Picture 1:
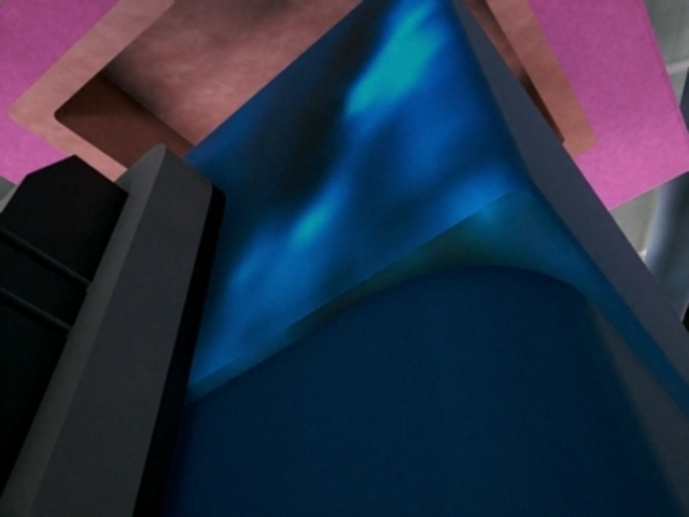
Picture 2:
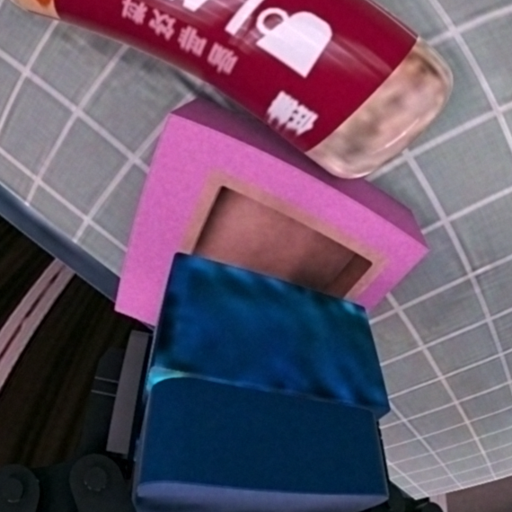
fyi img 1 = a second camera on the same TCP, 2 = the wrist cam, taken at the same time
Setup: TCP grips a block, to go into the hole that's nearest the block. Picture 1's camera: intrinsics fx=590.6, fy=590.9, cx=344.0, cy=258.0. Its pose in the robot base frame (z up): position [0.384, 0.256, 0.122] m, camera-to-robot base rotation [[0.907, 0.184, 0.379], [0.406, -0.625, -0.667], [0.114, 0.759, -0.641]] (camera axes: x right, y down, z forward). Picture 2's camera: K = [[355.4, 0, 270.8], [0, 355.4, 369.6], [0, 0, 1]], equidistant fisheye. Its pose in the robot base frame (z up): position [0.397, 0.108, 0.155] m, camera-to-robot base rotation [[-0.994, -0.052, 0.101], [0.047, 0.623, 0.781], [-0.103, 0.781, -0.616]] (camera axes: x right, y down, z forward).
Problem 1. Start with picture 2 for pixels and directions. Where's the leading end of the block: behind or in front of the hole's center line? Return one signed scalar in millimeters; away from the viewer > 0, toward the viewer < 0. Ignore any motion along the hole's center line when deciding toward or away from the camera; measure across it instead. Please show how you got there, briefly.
Picture 2: leading end at (243, 340), hole at (263, 282)
Picture 1: leading end at (371, 282), hole at (329, 130)
Let g be the gap along the axis, d the offset away from picture 2's camera, and s the offset to the right in picture 2
s ≈ -2.9 mm
In picture 2 it looks 21.6 mm out along the axis: 0.62 g + 0.79 d + 0.01 s = 21.6
In picture 1 it looks 22.1 mm out along the axis: 0.61 g - 0.57 d - 0.55 s = 22.1
Solving: g = 34.2 mm, d = 0.6 mm
=> 0.6
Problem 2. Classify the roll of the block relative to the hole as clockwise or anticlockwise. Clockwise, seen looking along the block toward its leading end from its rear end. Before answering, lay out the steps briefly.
Across its leading end, its midline runs from (156, 321) to (320, 358)
Matched to the hole, that would run from (157, 318) to (317, 361)
So it's rolled about 3° anticlockwise
=> anticlockwise
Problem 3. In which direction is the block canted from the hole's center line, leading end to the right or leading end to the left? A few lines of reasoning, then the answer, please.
Leading end at (243, 340)
50 mm back along its center line: (243, 479)
If it were straight, that would be at (216, 473)
The difference has a component of 27.5 px to the right
At about 3.56 px/mm, that's 27.5 / 3.56 = 7.7 mm
Its rear end leans asin(7.7 / 50) = 9° that way, so its leading end points to the left
=> left
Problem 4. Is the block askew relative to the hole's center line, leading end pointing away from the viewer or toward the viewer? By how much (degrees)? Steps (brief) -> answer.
If it were straight, the block would be seen about 48° from end-on
It's seen about 51° from end-on
Its rear end leans 51 - 48 = 3° away from the viewer, so its leading end points toward the viewer
=> 3° toward
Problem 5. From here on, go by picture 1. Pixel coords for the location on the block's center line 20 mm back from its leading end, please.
(380, 400)
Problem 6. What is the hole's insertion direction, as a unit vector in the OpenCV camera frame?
[-0.11, -0.76, 0.64]
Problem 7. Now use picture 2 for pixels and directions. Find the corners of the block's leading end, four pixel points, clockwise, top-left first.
(175, 250), (366, 306), (285, 396), (145, 370)
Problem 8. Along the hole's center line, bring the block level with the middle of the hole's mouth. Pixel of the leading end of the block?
(256, 282)
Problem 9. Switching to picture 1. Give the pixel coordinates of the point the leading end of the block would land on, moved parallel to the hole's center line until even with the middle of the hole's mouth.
(344, 134)
